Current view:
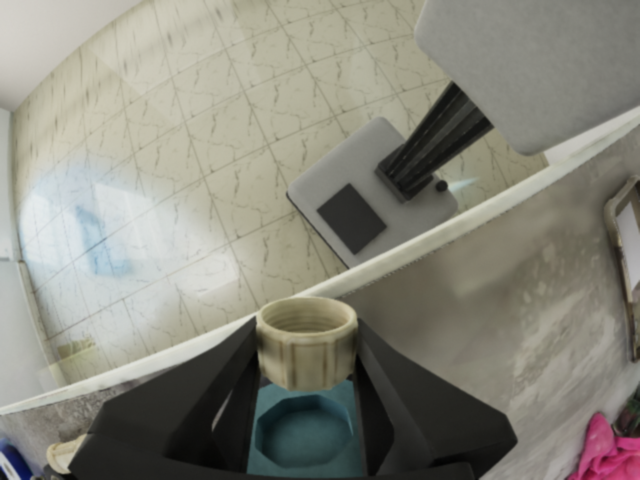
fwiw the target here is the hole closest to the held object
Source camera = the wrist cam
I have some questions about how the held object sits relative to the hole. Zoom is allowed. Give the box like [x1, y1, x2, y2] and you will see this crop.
[170, 200, 450, 480]
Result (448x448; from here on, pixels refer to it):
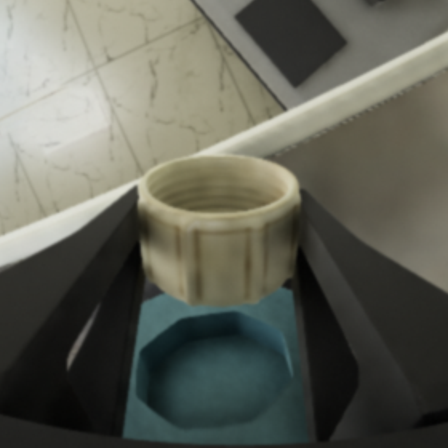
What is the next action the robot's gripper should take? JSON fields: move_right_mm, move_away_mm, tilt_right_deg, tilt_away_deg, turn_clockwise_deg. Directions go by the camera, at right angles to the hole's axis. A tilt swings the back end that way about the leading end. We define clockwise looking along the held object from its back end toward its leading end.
{"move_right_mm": -8.3, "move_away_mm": -12.0, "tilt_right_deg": -9, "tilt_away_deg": -4, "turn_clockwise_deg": 0}
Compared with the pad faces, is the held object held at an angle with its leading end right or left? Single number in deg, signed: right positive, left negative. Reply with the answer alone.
1
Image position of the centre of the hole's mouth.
(211, 365)
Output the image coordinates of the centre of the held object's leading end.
(219, 267)
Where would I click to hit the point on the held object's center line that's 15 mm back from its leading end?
(218, 217)
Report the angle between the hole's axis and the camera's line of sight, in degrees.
40
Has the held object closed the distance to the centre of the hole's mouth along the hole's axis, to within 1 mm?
no
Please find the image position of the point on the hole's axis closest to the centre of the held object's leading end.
(194, 305)
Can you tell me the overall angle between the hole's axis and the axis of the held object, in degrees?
10
